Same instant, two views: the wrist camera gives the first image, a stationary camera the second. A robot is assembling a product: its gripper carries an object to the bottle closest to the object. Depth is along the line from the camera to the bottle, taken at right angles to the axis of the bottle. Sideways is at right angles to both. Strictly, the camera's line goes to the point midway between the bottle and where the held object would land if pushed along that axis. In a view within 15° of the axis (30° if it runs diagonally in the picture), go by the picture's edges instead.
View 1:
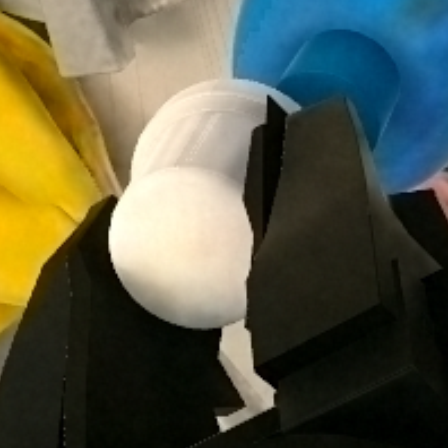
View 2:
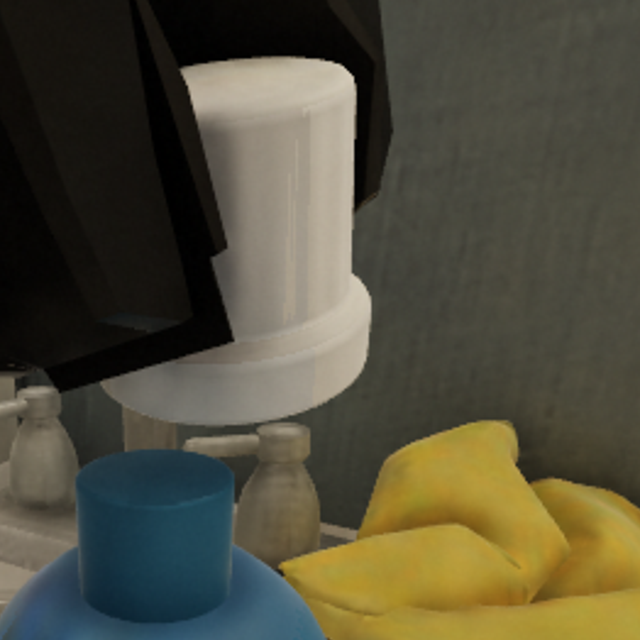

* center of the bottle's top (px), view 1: (321, 122)
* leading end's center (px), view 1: (236, 170)
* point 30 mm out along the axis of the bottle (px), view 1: (245, 257)
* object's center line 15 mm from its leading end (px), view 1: (209, 219)
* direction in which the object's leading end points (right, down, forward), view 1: [0.20, -0.25, 0.95]
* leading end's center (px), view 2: (227, 360)
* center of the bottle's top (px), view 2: (154, 473)
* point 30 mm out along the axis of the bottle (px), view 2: (152, 118)
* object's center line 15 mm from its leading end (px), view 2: (225, 197)
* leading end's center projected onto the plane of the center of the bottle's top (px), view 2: (224, 451)
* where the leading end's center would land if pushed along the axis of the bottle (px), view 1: (260, 133)

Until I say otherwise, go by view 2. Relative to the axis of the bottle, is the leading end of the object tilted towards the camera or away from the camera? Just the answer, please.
away

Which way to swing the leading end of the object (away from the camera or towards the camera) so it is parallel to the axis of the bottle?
towards

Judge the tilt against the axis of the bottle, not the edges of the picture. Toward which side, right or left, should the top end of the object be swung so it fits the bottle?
right

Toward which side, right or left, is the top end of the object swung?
left

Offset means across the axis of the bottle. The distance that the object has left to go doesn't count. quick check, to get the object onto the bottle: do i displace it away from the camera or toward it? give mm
toward the camera, 6.3 mm

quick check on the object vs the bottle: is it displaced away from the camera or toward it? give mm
away from the camera, 6.3 mm
